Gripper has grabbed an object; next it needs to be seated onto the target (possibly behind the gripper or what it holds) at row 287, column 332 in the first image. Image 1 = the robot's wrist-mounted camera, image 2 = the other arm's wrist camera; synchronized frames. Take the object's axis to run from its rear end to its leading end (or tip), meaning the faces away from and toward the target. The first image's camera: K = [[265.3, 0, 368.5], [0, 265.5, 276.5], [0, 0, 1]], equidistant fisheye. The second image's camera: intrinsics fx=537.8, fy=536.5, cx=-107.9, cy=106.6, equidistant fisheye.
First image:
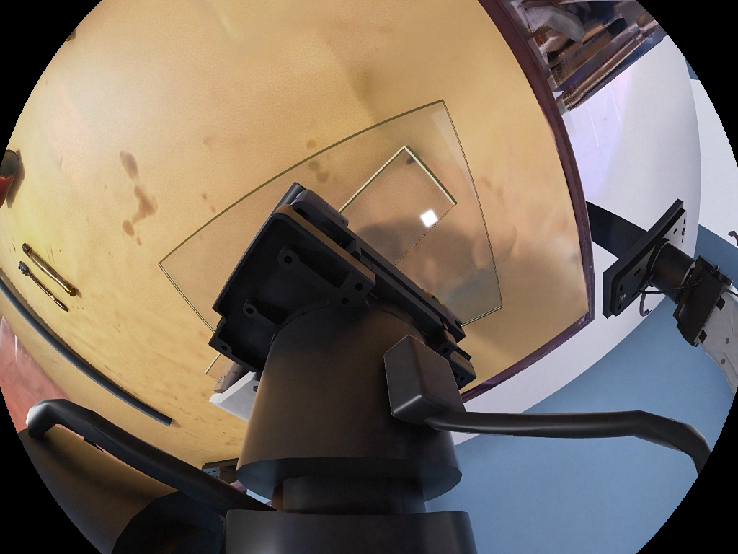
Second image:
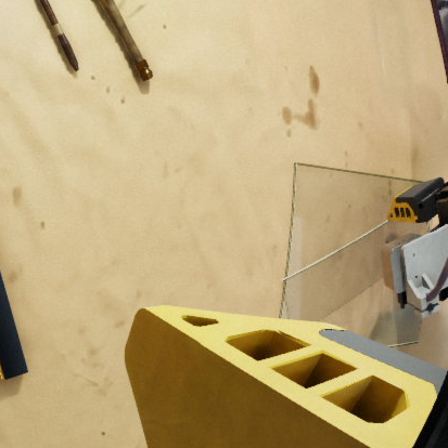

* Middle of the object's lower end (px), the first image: (302, 308)
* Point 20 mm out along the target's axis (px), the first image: (331, 302)
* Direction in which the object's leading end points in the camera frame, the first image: [-0.09, -0.44, 0.90]
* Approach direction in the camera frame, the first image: [-0.07, -0.49, 0.87]
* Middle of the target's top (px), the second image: (368, 264)
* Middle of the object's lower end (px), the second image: (368, 260)
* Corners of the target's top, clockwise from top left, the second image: (294, 161), (433, 182), (417, 343), (271, 362)
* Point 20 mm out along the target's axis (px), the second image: (382, 264)
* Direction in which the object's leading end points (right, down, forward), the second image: [-0.04, 0.23, 0.97]
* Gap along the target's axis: 17 mm
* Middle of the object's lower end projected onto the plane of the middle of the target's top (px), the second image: (356, 260)
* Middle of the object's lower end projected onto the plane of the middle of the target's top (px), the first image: (305, 295)
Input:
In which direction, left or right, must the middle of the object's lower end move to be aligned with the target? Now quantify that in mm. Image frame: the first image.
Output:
20 mm right
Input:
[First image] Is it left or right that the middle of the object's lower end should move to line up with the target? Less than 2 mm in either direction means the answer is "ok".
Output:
Right
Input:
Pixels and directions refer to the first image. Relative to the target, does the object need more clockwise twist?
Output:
Yes.
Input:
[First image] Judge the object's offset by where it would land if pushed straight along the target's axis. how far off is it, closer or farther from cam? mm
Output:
farther, 11 mm
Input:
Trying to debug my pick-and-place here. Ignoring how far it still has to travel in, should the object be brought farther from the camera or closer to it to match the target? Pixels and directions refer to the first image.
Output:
Closer
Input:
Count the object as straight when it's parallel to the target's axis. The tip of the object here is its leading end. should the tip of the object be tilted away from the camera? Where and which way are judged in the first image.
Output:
no
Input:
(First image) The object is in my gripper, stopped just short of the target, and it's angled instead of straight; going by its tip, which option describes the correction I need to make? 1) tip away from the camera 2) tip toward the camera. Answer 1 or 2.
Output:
2
